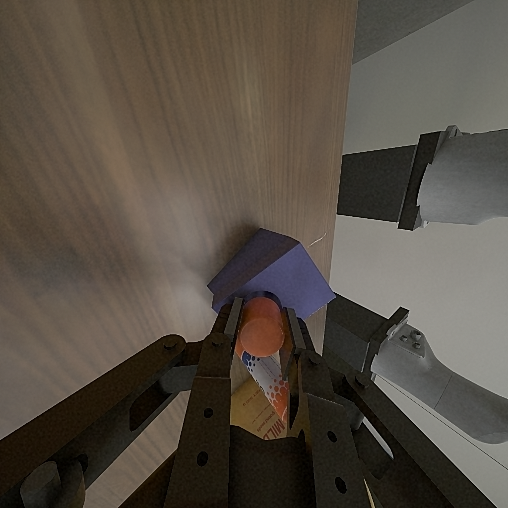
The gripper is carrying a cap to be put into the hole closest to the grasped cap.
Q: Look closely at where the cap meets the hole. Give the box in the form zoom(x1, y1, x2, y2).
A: zoom(210, 280, 310, 380)
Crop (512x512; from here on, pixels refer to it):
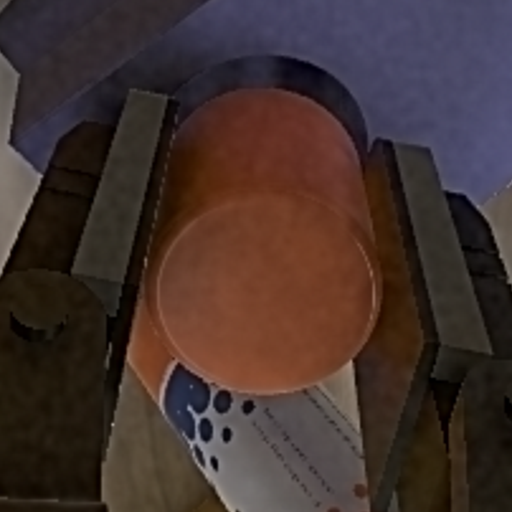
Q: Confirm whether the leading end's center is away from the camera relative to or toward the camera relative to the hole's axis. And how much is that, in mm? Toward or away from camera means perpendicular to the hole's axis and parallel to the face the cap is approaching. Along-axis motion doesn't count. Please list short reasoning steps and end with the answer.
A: Leading end at [261, 178], hole at [257, 159]
Gap along the axis ≈ 4.2 mm
Pushed straight in, it lands at [256, 161]
Its miss has a component of 2.0 px away from the camera
Scale that way ≈ 6.07 px/mm
Offset = 2.0 / 6.07 = 0.3 mm
Answer: 0.3 mm away
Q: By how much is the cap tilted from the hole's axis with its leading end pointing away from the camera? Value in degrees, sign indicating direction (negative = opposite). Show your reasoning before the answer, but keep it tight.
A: Leading end at [261, 178]
20 mm back along its center line: [262, 270]
If it were straight, that would be at [291, 278]
The difference has a component of 14.6 px toward the camera
At about 7.08 px/mm, that's 14.6 / 7.08 = 2.1 mm
Its tail end leans asin(2.1 / 20) = 6° that way, so its leading end points away from the camera
Answer: 6
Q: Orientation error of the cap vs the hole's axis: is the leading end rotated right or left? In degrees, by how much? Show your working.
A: Leading end at [261, 178]
20 mm back along its center line: [262, 270]
If it were straight, that would be at [291, 278]
The difference has a component of 26.1 px left
At about 8.56 px/mm, that's 26.1 / 8.56 = 3.0 mm
Its tail end leans asin(3.0 / 20) = 9° that way, so its leading end points right
Answer: 9° right
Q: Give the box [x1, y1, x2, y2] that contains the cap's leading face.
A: [163, 87, 360, 266]
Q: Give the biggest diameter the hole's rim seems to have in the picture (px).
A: 229
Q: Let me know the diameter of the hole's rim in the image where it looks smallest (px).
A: 197
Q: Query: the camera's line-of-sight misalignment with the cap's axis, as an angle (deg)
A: 31
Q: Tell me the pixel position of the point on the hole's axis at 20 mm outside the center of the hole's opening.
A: [285, 251]
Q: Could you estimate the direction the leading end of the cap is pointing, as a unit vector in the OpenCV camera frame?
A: [0.04, -0.20, 0.98]
